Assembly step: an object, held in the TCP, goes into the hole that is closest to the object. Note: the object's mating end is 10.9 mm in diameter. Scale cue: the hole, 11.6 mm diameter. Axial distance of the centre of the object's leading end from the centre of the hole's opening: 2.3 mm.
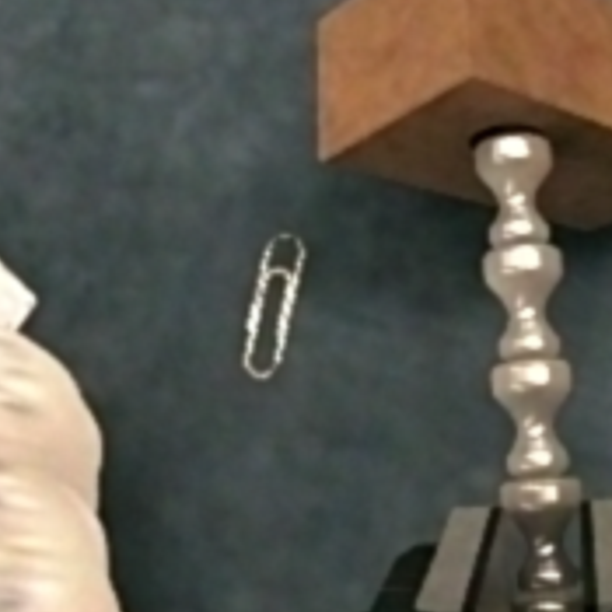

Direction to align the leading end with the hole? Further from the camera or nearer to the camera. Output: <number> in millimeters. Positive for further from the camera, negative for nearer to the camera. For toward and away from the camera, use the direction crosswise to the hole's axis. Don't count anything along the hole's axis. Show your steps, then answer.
Leading end at x=512, y=143, hole at x=507, y=140
Gap along the axis ≈ 2.3 mm
Pushed straight in, it lands at x=510, y=129
Its miss has a component of 10.9 px nearer to the camera
Scale that way ≈ 2.77 px/mm
Offset = 10.9 / 2.77 = 3.9 mm
=> 3.9
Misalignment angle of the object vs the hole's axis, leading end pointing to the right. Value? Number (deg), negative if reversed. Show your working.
Leading end at x=512, y=143
50 mm back along its center line: x=539, y=493
If it were straight, that would be at x=542, y=491
The difference has a component of 2.4 px to the left
At about 7.41 px/mm, that's 2.4 / 7.41 = 0.3 mm
Its tail end leans asin(0.3 / 50) = 0° that way
=> 0
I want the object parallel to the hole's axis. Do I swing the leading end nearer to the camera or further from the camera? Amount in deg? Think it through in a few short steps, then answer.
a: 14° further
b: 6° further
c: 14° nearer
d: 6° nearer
If it were straight, the object would be seen about 66° from end-on
It's seen about 72° from end-on
Its tail end leans 72 - 66 = 6° further from the camera, so its leading end points nearer to the camera
=> b
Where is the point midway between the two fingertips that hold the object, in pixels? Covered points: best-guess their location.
x=546, y=590
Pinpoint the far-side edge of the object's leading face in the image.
x=512, y=155
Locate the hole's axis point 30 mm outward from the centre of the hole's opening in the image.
x=524, y=336
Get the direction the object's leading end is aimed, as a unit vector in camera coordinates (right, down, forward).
[-0.08, -0.98, 0.18]
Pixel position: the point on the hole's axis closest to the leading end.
x=508, y=154
